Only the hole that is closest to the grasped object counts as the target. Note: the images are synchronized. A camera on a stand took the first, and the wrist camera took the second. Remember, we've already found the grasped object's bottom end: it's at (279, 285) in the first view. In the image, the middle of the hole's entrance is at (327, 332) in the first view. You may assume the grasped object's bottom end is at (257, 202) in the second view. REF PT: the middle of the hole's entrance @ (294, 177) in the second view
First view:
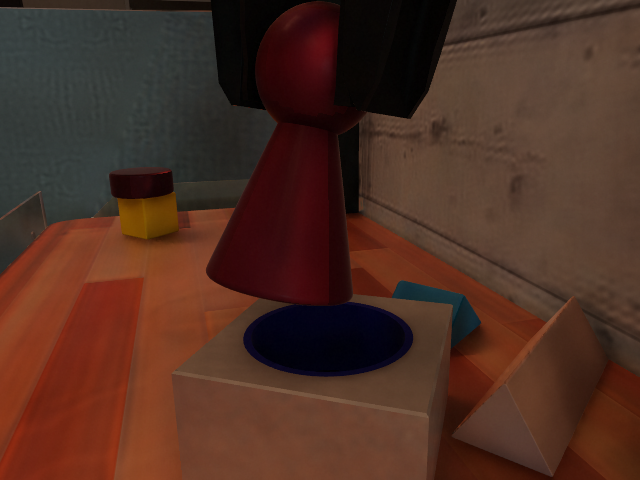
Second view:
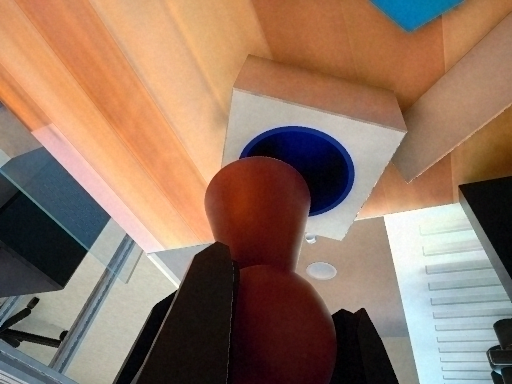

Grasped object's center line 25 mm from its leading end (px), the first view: (296, 192)
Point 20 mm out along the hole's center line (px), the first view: (326, 262)
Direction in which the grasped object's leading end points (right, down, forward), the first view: [-0.19, 0.98, 0.11]
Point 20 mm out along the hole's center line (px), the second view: (290, 213)
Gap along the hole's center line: 14.2 mm
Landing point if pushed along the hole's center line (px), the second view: (262, 178)
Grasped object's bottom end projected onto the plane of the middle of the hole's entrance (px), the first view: (281, 334)
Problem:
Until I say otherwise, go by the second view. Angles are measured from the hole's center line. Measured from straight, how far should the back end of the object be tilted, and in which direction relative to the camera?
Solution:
11.5°, away from the camera
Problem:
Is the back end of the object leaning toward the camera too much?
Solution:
Yes
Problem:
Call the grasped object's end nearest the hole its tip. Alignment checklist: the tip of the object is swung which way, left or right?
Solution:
left
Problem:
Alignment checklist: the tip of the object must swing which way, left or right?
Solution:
right
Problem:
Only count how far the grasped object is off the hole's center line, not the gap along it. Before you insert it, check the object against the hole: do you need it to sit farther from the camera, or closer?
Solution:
Closer
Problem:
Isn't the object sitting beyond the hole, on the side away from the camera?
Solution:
Yes
